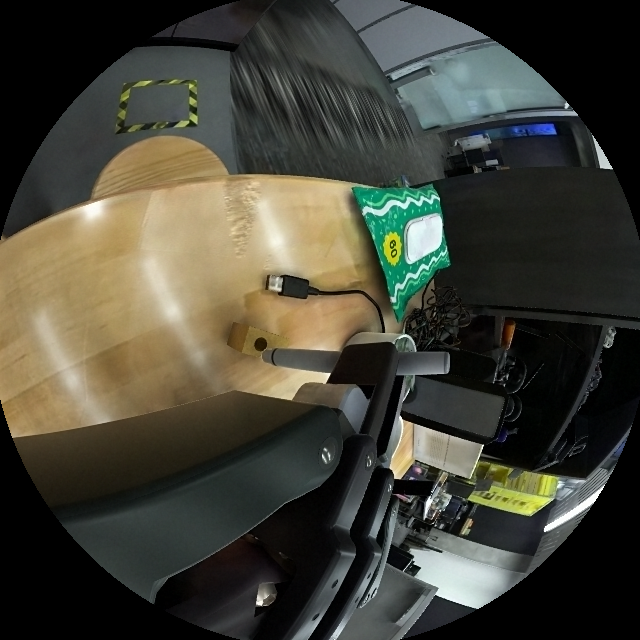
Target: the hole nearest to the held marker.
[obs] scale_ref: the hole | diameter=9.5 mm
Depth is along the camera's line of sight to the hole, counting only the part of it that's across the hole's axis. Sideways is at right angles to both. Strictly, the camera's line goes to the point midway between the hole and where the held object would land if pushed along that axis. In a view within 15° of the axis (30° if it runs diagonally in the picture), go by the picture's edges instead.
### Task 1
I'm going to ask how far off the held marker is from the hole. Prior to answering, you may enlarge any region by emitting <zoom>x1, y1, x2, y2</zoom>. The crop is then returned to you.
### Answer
<zoom>210, 320, 310, 420</zoom>
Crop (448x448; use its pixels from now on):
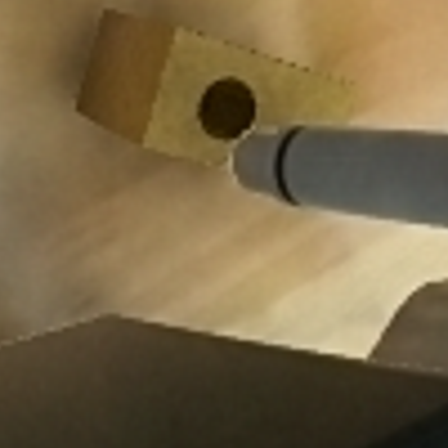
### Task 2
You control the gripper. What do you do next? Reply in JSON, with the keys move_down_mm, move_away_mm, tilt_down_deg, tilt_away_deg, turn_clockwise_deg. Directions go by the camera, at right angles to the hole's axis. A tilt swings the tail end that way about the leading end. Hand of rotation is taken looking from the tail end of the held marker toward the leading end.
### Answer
{"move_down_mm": -6.7, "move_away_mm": 2.1, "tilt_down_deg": 11, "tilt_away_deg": -7, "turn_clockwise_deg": 0}
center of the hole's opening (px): (227, 109)
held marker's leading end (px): (224, 159)
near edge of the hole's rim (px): (200, 98)
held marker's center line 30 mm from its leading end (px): (384, 172)
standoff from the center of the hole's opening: 8.0 mm
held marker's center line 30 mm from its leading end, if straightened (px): (345, 212)
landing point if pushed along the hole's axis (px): (199, 147)
